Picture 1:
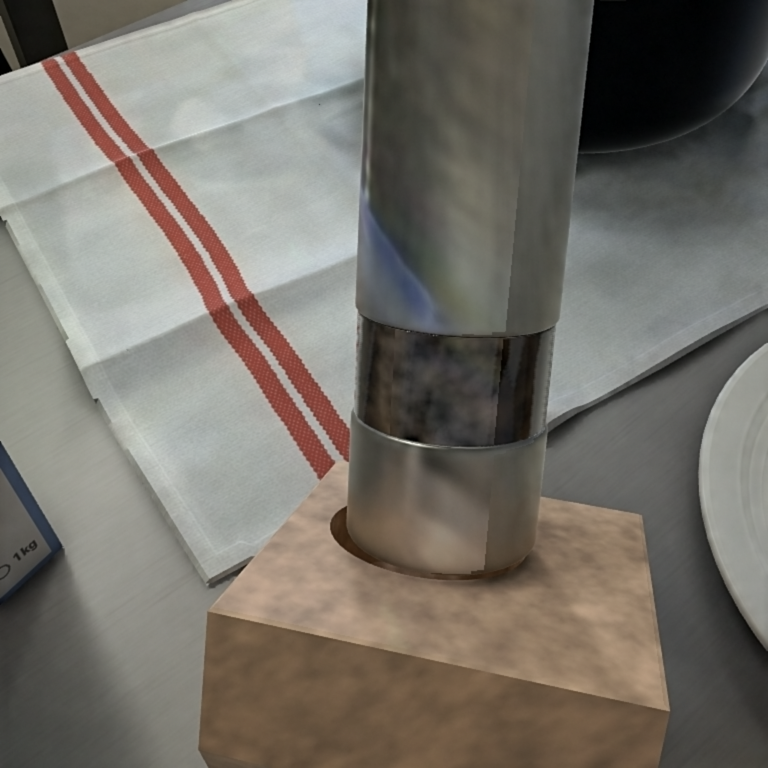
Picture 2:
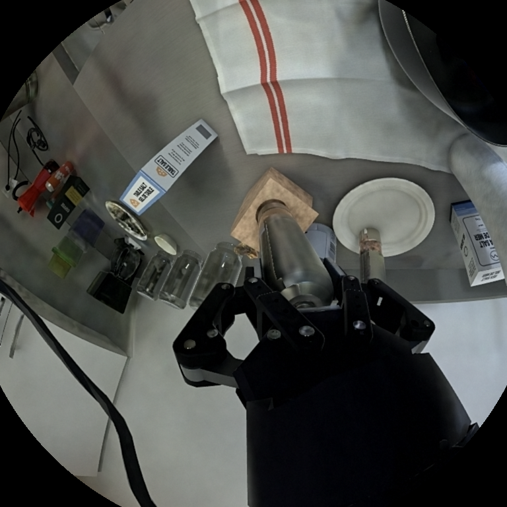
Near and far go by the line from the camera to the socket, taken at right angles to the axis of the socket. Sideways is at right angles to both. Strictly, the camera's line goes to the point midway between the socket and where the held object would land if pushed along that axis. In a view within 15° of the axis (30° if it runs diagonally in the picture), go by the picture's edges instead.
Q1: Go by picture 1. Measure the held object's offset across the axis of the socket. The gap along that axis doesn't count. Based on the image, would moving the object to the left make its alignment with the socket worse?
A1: No
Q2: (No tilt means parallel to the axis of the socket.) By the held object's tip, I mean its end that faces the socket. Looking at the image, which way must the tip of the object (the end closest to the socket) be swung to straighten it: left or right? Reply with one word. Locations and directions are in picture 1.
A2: left
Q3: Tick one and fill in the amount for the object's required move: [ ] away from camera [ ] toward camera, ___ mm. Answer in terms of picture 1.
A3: Away from camera, 1.8 mm
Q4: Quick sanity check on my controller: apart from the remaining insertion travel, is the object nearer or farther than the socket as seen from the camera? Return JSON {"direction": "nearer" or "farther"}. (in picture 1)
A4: {"direction": "nearer"}
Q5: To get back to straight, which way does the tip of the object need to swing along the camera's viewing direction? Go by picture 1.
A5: Toward the camera
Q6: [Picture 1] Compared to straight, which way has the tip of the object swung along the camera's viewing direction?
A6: Away from the camera
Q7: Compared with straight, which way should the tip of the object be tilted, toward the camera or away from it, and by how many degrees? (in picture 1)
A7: Toward the camera, 3°
